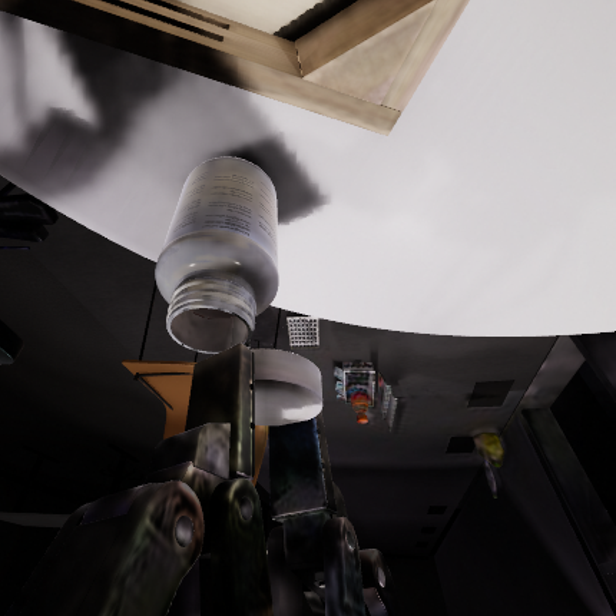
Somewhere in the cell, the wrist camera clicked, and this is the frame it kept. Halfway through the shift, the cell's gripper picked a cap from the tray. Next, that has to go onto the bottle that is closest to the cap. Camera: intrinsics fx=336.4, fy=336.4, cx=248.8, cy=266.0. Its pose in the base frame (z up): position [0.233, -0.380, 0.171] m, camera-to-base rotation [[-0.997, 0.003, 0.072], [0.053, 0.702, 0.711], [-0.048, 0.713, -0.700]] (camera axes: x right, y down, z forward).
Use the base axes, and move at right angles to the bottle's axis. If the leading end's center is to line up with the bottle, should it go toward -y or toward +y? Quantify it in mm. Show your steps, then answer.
Move to the right ≈ -23.2 mm, along [-0.99, 0.12, 0.00]
Move away from the viewer ≈ -1.8 mm, along [0.12, 0.99, 0.00]
y: -23.2 × 0.12 + -1.8 × 0.99 = -4.6 mm
Final answer: -y, 4.6 mm
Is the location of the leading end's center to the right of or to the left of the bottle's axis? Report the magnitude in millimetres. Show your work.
Leading end at (266, 376), bottle at (209, 331)
Gap along the axis ≈ 16.2 mm
Pushed straight on, it lands at (266, 338)
Its miss has a component of 57.5 px to the right
Scale that way ≈ 2.48 px/mm
Offset = 57.5 / 2.48 = 23.2 mm
Final answer: Right, 23.2 mm
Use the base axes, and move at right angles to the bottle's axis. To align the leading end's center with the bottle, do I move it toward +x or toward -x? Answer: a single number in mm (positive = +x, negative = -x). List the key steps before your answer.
Move to the right ≈ -23.2 mm, along [-0.99, 0.12, 0.00]
Move away from the viewer ≈ -1.8 mm, along [0.12, 0.99, 0.00]
x: -23.2 × -0.99 + -1.8 × 0.12 = 22.8 mm
Final answer: 22.8
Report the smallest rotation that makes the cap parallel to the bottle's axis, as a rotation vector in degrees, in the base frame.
[0, -1, 0]
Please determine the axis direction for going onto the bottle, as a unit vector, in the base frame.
[0.00, 0.00, -1.00]
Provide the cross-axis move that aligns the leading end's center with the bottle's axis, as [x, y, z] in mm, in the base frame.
[22.8, -4.6, 0.0]
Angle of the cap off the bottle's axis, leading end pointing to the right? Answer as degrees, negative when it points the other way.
1
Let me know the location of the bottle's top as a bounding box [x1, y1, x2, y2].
[166, 305, 252, 354]
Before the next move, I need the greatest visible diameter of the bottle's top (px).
86 px
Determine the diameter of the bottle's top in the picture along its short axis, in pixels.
48 px
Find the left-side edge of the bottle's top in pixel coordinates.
(166, 328)
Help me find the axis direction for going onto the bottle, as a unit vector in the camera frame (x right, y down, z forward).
[0.05, -0.71, 0.70]
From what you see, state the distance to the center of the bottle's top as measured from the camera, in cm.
13.8 cm
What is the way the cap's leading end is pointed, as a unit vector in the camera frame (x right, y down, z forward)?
[0.06, -0.71, 0.70]
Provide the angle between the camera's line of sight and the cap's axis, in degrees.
64°
